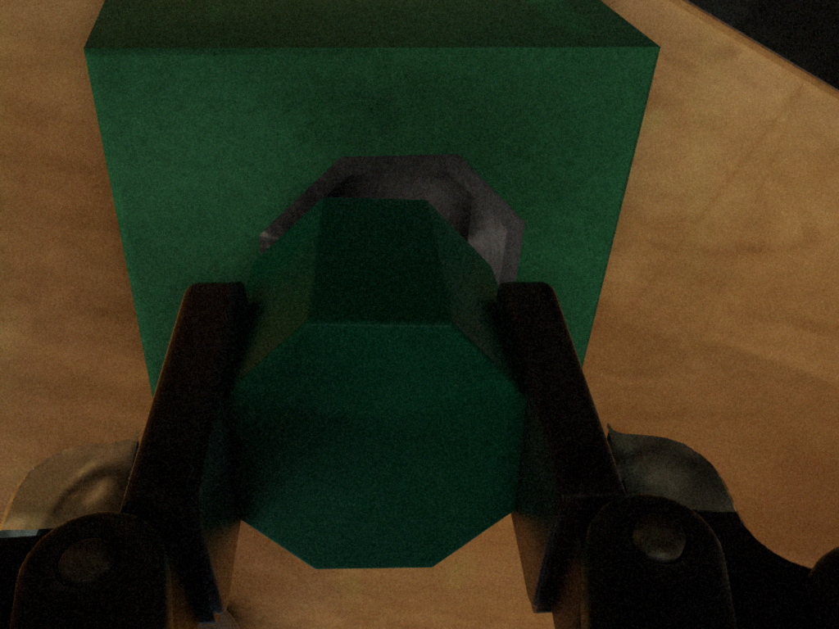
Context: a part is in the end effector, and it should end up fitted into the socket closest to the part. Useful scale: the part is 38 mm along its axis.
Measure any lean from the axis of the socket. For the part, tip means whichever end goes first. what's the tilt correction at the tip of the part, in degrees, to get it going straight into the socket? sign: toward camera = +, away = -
+9°

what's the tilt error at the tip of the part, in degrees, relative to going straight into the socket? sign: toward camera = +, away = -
-9°

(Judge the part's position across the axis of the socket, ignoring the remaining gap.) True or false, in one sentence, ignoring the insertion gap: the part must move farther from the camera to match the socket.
True, it must move farther from the camera.

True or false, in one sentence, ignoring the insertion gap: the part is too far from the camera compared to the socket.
False, it is not too far from the camera.

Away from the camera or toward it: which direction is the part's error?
Toward the camera.

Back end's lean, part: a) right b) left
b

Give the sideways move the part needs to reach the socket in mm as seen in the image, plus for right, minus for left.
+5 mm
